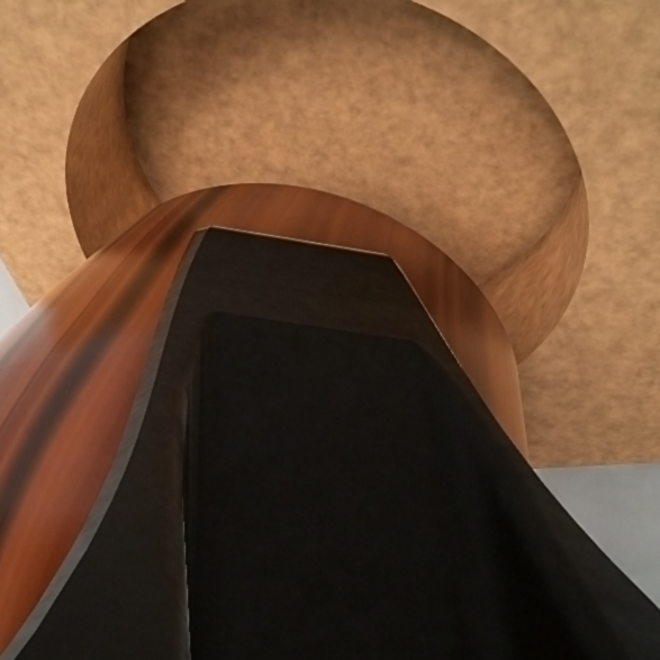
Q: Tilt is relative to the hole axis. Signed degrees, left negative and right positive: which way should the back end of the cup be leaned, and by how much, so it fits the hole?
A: +5°

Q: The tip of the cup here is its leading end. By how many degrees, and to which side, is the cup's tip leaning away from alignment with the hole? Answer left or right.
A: 5 degrees, right

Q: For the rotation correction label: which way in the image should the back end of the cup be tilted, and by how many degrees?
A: Right, 5°

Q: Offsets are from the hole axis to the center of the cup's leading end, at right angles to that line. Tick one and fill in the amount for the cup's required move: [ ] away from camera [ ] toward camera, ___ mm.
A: Toward camera, 16.0 mm

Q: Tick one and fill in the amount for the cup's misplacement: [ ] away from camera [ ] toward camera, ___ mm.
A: Away from camera, 16.0 mm
